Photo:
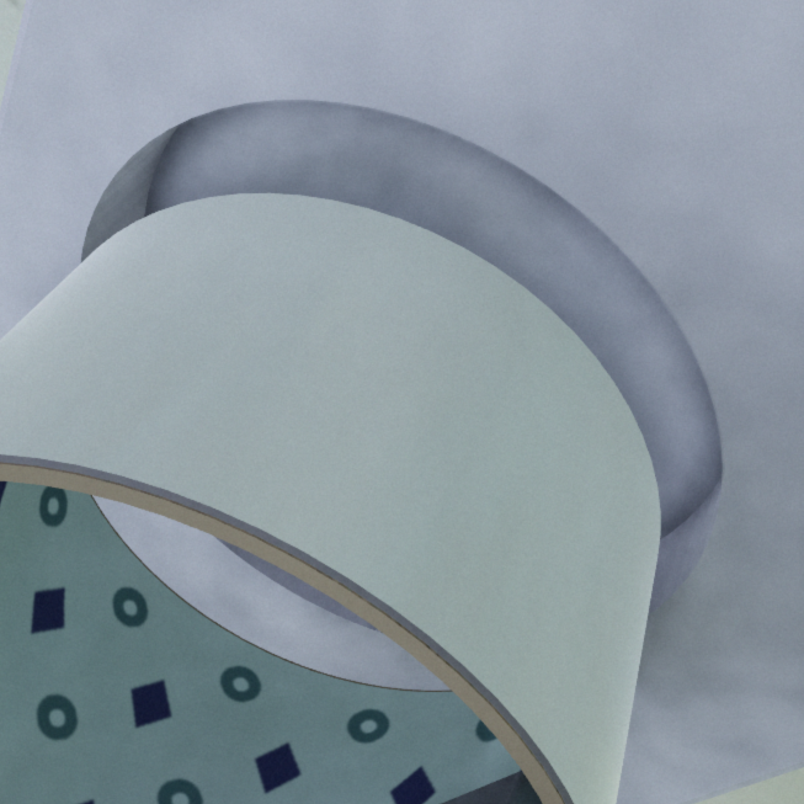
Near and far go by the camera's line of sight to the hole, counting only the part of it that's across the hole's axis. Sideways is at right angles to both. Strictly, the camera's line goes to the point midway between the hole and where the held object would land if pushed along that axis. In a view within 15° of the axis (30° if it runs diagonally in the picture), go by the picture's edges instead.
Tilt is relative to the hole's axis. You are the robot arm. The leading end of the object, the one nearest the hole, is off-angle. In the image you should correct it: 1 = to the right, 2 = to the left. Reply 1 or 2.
1
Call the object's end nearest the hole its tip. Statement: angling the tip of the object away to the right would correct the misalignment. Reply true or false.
true
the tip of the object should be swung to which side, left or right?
right
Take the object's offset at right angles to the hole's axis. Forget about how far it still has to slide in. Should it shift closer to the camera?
Yes
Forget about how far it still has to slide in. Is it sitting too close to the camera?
No
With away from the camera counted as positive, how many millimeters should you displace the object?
-5.0 mm
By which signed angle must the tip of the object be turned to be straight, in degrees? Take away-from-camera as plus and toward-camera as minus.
-6°
